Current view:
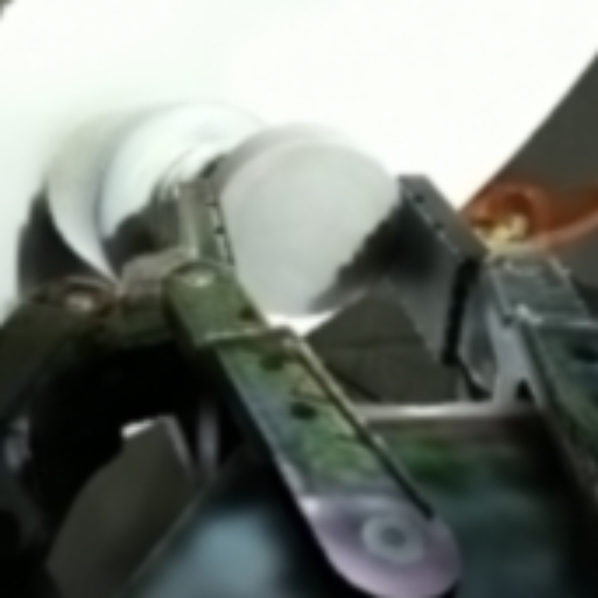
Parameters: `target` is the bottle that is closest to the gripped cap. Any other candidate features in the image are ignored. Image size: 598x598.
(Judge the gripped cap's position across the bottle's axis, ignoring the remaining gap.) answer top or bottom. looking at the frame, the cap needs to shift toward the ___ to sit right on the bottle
bottom

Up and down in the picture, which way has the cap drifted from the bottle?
Up

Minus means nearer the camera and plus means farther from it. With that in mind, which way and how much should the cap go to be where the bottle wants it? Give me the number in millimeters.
-4.7 mm

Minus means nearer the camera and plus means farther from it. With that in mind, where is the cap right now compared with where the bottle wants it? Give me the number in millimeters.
+4.7 mm

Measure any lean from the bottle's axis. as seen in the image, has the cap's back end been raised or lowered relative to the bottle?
it's been lowered.

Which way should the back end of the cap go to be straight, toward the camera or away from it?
Away from the camera, by 9.8°.

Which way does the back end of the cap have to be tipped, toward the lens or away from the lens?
Away from the lens

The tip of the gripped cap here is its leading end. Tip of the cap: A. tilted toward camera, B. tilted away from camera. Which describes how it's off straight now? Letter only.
B
